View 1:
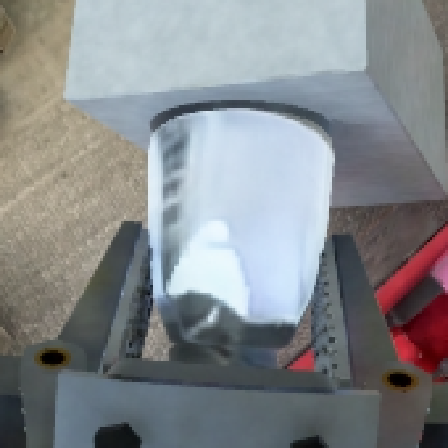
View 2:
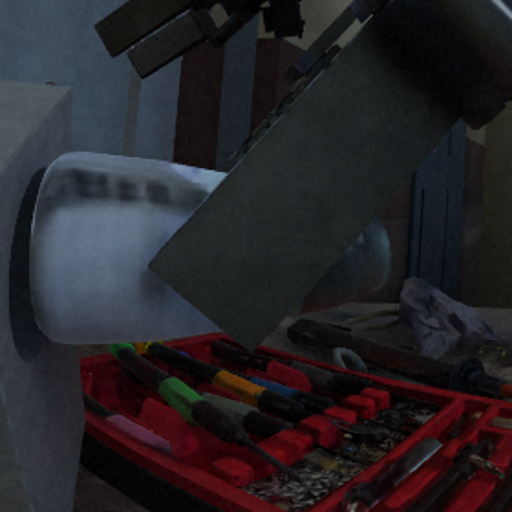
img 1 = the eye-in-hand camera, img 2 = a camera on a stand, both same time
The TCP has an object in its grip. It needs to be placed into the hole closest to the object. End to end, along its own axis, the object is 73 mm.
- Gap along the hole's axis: 3 mm
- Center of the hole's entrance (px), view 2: (37, 263)
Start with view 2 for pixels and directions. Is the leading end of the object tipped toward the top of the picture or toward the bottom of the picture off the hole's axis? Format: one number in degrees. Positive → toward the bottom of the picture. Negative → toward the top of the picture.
1
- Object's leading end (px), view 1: (241, 135)
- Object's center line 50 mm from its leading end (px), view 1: (231, 348)
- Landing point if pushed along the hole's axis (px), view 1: (241, 123)
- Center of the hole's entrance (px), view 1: (240, 129)
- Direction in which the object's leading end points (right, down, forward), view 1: [0.06, -0.90, 0.43]
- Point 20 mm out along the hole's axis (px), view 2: (128, 273)
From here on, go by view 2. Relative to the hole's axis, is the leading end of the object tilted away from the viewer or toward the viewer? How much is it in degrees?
0°
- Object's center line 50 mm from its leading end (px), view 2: (282, 259)
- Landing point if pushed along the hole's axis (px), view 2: (38, 243)
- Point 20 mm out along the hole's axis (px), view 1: (236, 209)
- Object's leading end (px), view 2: (51, 244)
